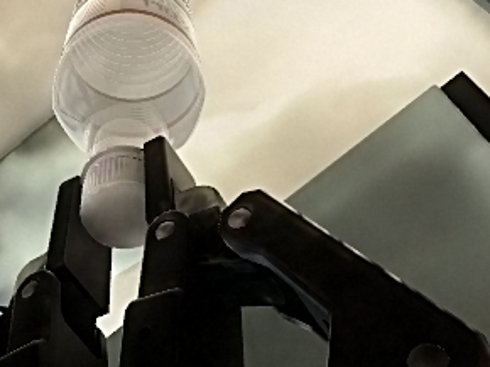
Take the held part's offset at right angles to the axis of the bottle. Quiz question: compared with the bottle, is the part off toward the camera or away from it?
Toward it
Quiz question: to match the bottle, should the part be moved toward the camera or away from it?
Away from it
